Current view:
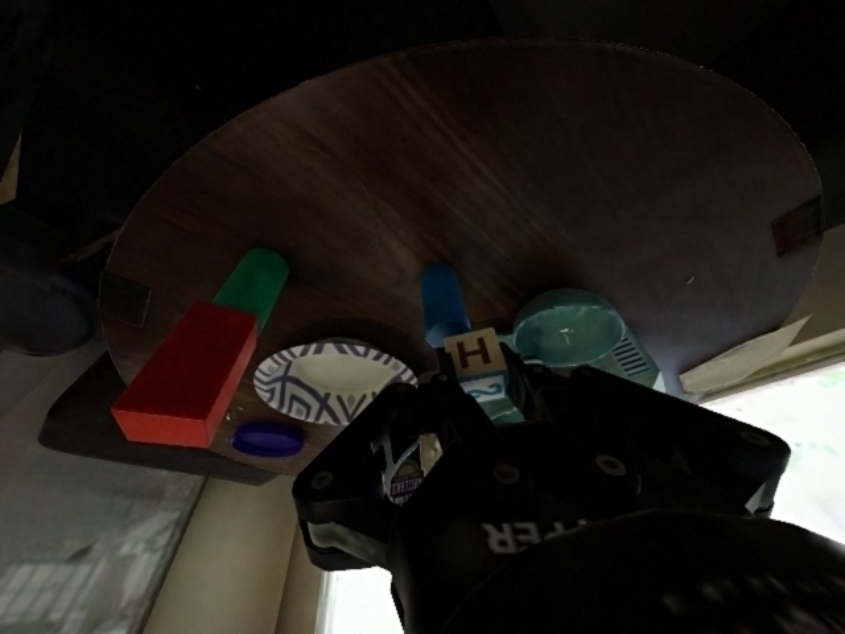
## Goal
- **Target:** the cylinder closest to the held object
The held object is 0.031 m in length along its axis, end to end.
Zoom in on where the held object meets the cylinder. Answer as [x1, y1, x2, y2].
[390, 250, 550, 410]
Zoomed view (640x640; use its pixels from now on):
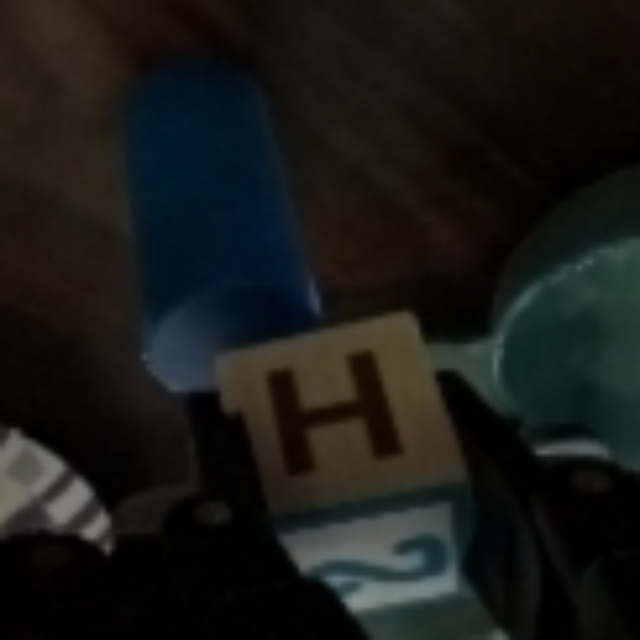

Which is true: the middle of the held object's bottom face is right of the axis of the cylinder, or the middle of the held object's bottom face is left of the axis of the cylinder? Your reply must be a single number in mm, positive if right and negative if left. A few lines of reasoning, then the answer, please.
Leading end at [322, 388], cylinder at [234, 346]
Gap along the axis ≈ 8.2 mm
Pushed straight on, it lands at [312, 348]
Its miss has a component of 75.1 px right
Scale that way ≈ 6.21 px/mm
Offset = 75.1 / 6.21 = 12.1 mm
=> +12.1

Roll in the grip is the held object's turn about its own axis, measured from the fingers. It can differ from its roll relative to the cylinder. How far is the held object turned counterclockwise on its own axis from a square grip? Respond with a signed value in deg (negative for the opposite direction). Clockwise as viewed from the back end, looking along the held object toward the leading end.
+12

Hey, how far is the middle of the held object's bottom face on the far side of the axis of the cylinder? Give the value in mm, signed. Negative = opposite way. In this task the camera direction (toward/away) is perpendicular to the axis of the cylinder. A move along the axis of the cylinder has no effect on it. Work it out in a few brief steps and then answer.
Leading end at [322, 388], cylinder at [234, 346]
Gap along the axis ≈ 8.2 mm
Pushed straight on, it lands at [312, 348]
Its miss has a component of 18.1 px away from the camera
Scale that way ≈ 3.93 px/mm
Offset = 18.1 / 3.93 = 4.6 mm
=> +4.6

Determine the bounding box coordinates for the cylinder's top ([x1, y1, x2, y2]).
[145, 284, 324, 401]

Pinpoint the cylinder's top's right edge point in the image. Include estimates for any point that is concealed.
[324, 327]

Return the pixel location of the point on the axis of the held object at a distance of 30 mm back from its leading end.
[365, 559]

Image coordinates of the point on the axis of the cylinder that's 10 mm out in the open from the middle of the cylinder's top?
[244, 395]

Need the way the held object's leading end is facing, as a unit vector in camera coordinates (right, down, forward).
[-0.07, -0.70, 0.71]

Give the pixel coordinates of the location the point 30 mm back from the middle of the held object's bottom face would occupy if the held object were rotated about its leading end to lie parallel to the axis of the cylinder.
[365, 561]
